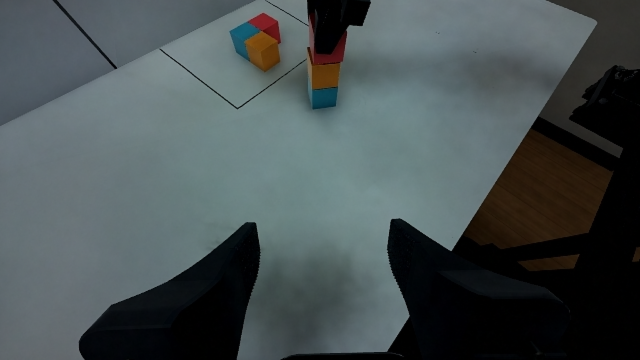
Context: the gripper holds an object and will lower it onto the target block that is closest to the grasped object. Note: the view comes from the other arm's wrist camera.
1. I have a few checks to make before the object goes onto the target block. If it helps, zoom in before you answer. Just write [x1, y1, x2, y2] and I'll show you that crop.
[290, 0, 390, 100]
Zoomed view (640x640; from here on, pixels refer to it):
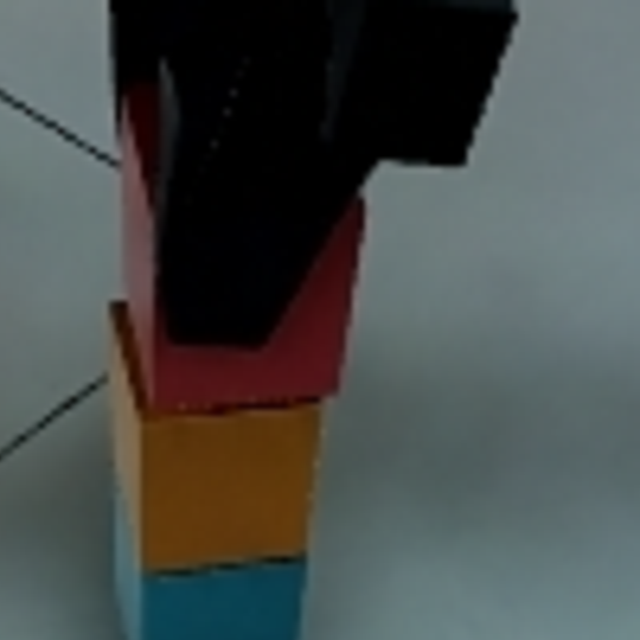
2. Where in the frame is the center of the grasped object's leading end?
(228, 337)
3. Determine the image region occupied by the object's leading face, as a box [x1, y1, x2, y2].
[122, 266, 338, 413]
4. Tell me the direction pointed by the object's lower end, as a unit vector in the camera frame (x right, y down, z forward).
[-0.04, 0.37, 0.93]
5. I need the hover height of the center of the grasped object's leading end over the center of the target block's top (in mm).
2.8 mm
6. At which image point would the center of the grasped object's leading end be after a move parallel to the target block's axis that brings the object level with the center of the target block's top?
(228, 349)
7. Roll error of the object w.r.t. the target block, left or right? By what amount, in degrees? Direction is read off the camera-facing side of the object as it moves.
Left, 1 degree
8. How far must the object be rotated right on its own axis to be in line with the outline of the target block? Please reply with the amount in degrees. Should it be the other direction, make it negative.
1
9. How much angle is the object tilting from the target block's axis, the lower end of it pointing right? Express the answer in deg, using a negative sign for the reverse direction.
-1
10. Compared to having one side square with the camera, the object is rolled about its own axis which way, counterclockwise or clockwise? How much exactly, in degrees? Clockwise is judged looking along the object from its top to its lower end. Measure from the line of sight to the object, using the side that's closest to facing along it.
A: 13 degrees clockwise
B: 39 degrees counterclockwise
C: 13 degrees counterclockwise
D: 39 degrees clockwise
C
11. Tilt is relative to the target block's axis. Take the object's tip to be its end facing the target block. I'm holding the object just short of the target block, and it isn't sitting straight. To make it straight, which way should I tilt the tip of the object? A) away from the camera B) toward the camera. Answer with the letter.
B
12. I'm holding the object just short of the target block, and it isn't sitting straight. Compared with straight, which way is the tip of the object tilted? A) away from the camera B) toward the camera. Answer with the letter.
A
